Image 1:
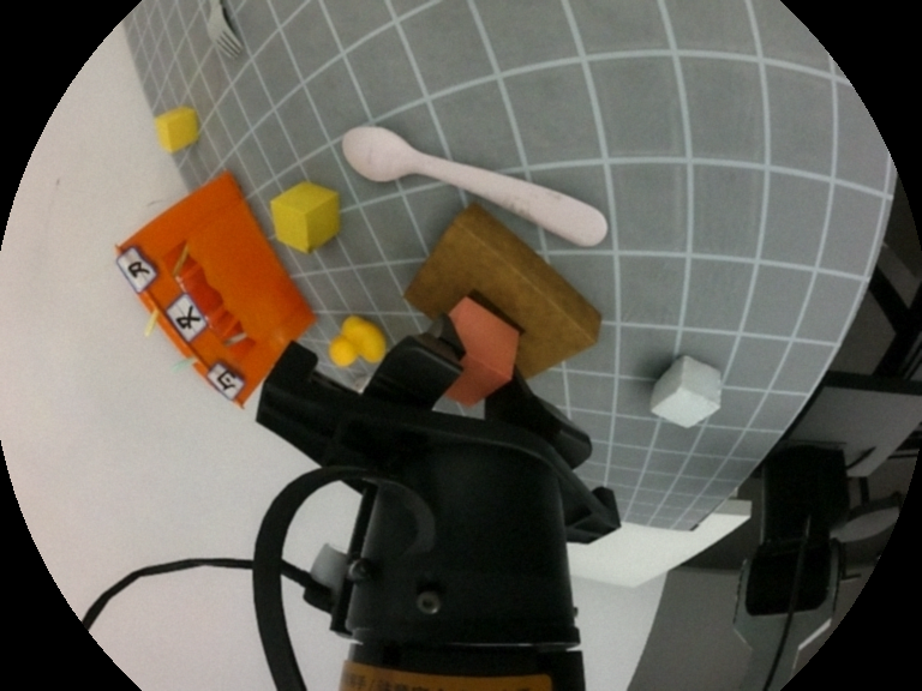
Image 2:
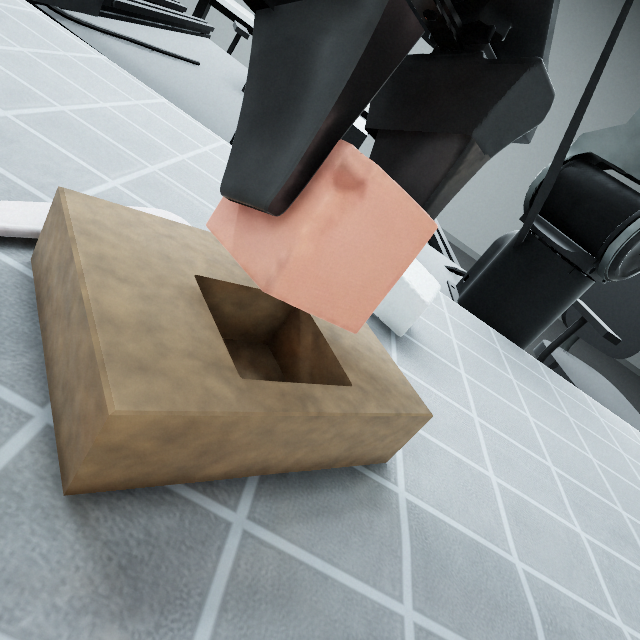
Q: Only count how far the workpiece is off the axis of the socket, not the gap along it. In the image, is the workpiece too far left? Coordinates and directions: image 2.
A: Yes

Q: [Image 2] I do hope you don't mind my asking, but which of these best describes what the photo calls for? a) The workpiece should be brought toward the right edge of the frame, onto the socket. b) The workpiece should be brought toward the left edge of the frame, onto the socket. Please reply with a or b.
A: a

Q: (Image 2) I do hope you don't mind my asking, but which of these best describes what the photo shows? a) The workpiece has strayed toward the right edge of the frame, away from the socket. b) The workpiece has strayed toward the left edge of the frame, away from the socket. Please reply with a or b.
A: b

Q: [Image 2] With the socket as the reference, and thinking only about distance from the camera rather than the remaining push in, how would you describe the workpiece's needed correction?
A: Closer to the camera

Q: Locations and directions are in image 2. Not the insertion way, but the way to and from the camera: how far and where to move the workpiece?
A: 1 mm closer to the camera

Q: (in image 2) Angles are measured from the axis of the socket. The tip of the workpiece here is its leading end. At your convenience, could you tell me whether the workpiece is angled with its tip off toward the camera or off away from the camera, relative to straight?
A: Toward

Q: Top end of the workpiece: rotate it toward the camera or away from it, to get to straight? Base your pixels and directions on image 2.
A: Toward
